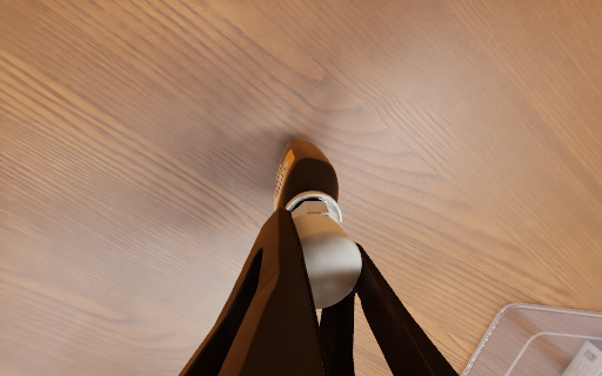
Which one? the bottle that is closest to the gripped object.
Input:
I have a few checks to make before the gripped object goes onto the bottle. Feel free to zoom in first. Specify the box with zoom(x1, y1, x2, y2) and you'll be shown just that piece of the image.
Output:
zoom(230, 180, 390, 340)
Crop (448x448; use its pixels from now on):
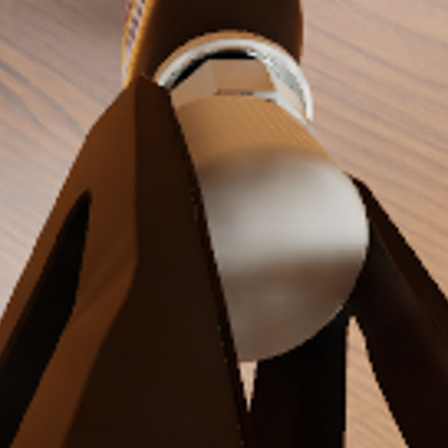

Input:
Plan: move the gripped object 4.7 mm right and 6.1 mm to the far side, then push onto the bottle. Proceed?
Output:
No. Tilt the gripped object's rear end 9° left and 2° to the far side, pivoting on its leading end. Then make that move, and push it straight on.
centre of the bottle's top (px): (242, 155)
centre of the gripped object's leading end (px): (220, 197)
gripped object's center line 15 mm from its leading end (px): (254, 258)
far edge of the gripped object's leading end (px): (245, 285)
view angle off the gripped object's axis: 32°
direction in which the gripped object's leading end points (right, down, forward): [-0.24, -0.26, 0.93]
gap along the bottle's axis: 18.8 mm
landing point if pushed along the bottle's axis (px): (204, 130)
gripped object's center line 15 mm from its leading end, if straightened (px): (236, 268)
